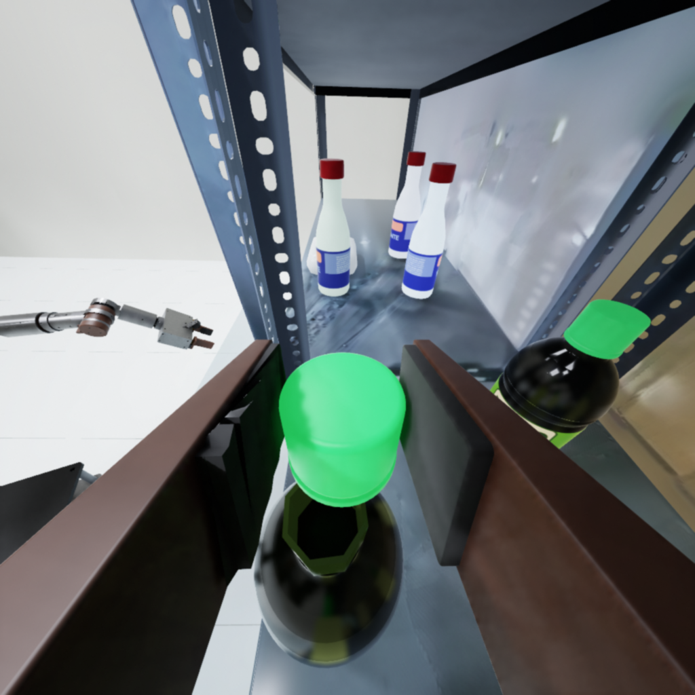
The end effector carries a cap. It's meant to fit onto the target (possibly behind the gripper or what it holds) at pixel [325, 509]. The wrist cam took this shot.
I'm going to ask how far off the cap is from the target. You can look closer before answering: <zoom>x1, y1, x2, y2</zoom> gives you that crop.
<zoom>200, 370, 480, 650</zoom>
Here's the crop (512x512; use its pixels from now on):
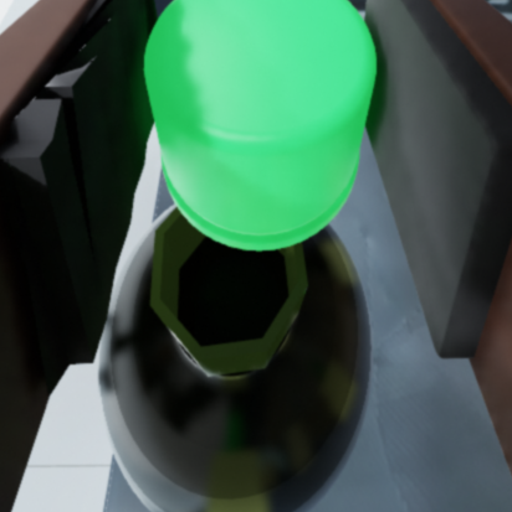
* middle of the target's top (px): (228, 255)
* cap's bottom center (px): (260, 143)
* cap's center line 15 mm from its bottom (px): (260, 86)
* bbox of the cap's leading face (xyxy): [163, 65, 356, 251]
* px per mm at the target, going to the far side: 7.5
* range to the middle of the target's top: 8.3 cm
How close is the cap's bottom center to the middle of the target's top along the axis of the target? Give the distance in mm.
Hard to tell from nearly end-on: probably 8 to 19 mm. A side view would settle it.
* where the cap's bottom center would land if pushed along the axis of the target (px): (260, 173)
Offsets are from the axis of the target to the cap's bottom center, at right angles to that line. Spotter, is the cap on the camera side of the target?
No
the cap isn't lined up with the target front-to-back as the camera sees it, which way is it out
back, away from the camera
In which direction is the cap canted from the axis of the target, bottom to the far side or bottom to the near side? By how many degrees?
3 degrees to the near side
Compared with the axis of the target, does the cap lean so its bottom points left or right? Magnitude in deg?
0 degrees
